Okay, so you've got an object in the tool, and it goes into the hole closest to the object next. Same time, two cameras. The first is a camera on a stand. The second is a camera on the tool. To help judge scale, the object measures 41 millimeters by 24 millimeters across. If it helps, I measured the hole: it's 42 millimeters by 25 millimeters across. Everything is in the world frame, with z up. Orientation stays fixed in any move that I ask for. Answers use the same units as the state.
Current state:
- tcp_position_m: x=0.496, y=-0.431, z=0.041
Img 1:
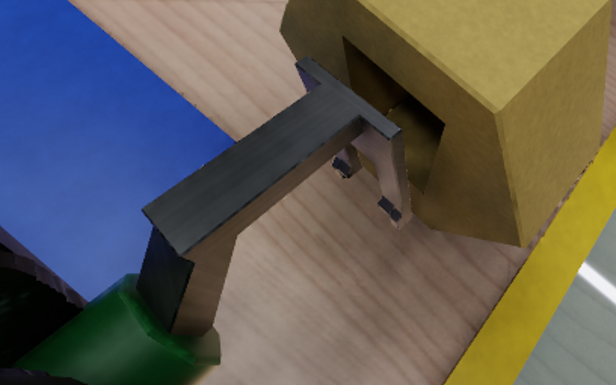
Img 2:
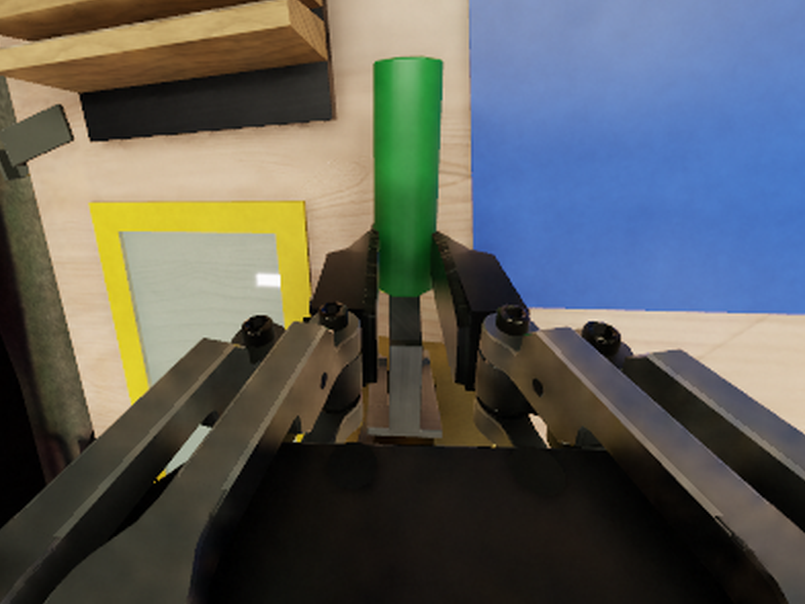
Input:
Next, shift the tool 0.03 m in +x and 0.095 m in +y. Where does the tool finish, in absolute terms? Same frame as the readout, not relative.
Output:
x=0.526, y=-0.336, z=0.041
